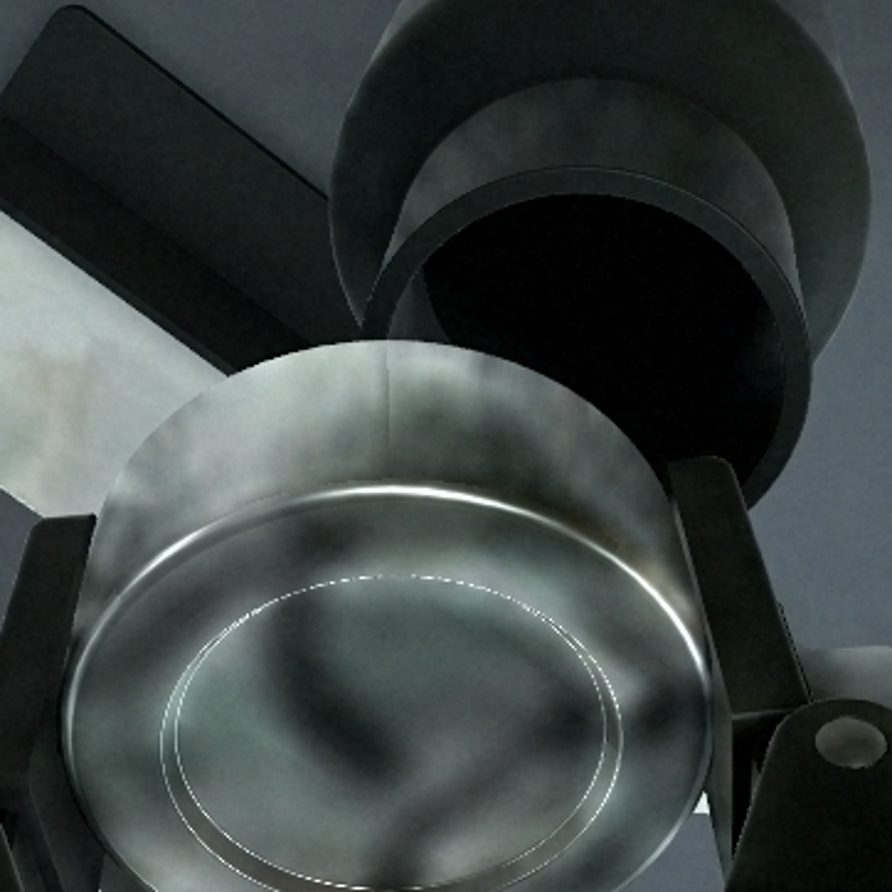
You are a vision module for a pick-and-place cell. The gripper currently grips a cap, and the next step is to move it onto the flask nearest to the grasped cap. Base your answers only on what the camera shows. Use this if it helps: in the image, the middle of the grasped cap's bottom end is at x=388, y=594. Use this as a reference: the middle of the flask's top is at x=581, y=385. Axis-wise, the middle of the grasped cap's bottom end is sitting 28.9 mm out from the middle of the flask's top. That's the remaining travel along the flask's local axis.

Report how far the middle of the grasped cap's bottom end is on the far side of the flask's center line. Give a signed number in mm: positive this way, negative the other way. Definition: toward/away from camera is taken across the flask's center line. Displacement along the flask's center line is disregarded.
11.2
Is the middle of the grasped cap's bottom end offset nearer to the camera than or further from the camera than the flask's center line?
further
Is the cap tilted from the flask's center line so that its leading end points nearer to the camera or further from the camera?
nearer
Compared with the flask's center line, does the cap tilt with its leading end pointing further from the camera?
no
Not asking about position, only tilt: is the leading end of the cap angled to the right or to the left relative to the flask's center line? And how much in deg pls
left, 9 degrees
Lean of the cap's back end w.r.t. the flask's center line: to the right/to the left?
right
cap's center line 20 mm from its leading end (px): x=391, y=737
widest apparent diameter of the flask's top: 456 px
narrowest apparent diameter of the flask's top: 403 px
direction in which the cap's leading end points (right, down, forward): [-0.05, -0.58, 0.81]
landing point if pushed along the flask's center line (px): x=425, y=447
